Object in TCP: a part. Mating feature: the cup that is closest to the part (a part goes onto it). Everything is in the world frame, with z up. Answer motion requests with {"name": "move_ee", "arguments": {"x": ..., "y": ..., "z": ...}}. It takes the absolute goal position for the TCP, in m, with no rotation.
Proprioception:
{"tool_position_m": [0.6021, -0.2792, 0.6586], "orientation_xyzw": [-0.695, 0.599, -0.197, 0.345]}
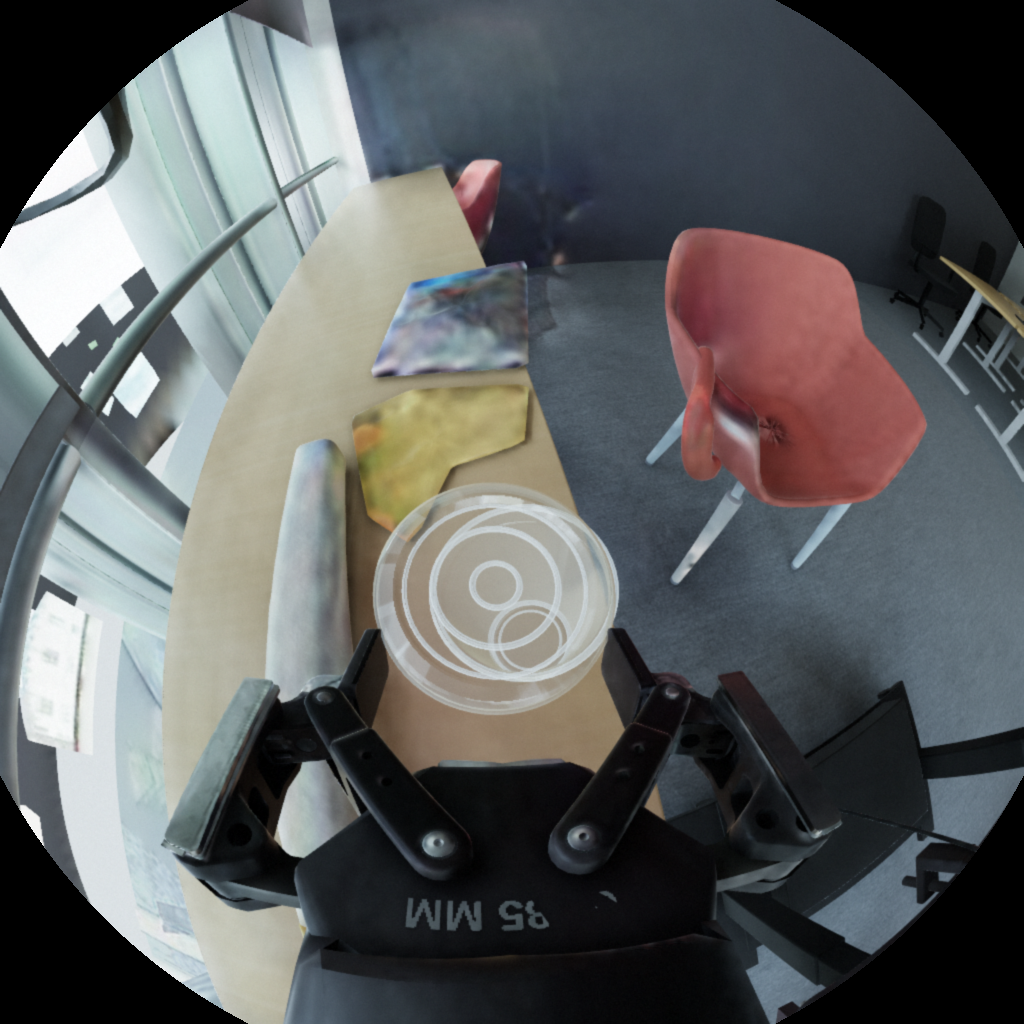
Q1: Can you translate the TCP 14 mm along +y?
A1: {"name": "move_ee", "arguments": {"x": 0.6021, "y": -0.2652, "z": 0.6586}}

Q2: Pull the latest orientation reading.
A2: [-0.695, 0.599, -0.197, 0.345]
